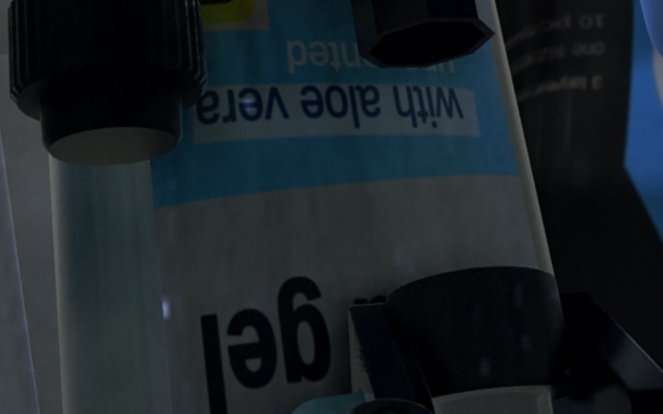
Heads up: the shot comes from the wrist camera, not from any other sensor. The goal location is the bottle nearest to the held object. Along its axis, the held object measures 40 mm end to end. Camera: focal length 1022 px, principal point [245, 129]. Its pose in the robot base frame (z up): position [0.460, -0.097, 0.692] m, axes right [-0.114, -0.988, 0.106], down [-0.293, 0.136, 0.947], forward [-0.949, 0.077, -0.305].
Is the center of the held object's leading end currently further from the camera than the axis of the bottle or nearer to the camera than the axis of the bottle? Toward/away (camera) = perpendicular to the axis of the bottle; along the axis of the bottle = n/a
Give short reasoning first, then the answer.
Leading end at [468, 288], bottle at [426, 44]
Gap along the axis ≈ 36.0 mm
Pushed straight on, it lands at [431, 72]
Its miss has a component of 28.3 px further from the camera
Scale that way ≈ 2.16 px/mm
Offset = 28.3 / 2.16 = 13.1 mm
Final answer: further

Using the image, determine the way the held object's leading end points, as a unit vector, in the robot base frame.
[-0.11, -0.01, -0.99]

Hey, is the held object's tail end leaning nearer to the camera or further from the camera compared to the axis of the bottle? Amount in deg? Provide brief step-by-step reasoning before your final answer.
Leading end at [468, 288]
10 mm back along its center line: [479, 353]
If it were straight, that would be at [480, 353]
The difference has a component of 0.5 px nearer to the camera
At about 0.47 px/mm, that's 0.5 / 0.47 = 1.1 mm
Its tail end leans asin(1.1 / 10) = 6° that way, so its leading end points further from the camera
Final answer: nearer, 6°

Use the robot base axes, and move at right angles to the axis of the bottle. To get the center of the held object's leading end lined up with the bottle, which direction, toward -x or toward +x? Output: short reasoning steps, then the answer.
Move to the right ≈ 0.1 mm, along [0.11, -0.99, 0.00]
Move further from the camera ≈ -13.1 mm, along [-0.99, -0.11, 0.00]
x: 0.1 × 0.11 + -13.1 × -0.99 = 13.0 mm
Final answer: +x

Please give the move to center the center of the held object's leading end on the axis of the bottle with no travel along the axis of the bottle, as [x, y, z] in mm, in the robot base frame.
[13.0, 1.4, 0.0]

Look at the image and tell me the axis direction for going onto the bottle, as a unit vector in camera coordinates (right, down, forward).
[-0.11, -0.95, 0.30]

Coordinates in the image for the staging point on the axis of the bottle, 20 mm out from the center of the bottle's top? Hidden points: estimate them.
[448, 169]

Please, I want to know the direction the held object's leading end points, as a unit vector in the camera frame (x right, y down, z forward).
[-0.08, -0.91, 0.40]

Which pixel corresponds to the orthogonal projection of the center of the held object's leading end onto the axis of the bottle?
[467, 276]
